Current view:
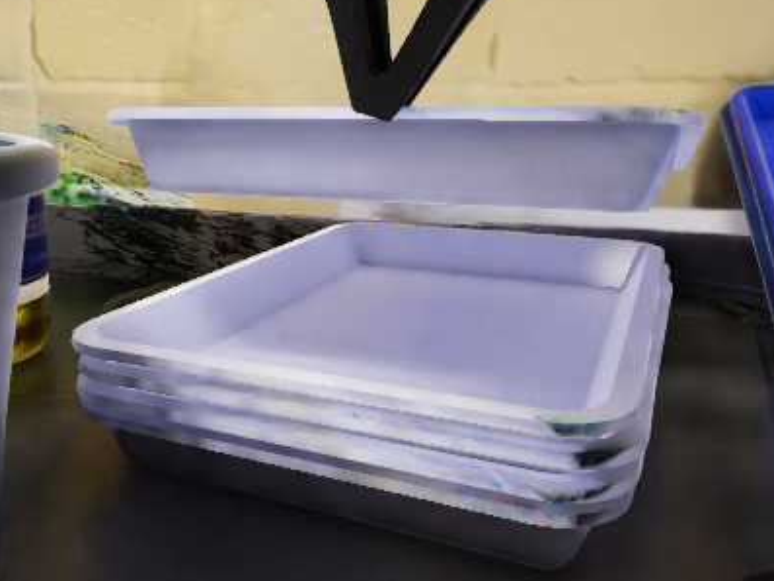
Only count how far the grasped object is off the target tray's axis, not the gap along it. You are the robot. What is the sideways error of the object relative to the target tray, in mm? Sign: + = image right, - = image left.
+13.7 mm
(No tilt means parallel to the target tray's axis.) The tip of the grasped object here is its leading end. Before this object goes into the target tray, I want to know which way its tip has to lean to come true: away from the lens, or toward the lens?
Away from the lens
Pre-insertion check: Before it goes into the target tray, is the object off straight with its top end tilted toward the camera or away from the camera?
Its top end is tilted 8° away from the camera.
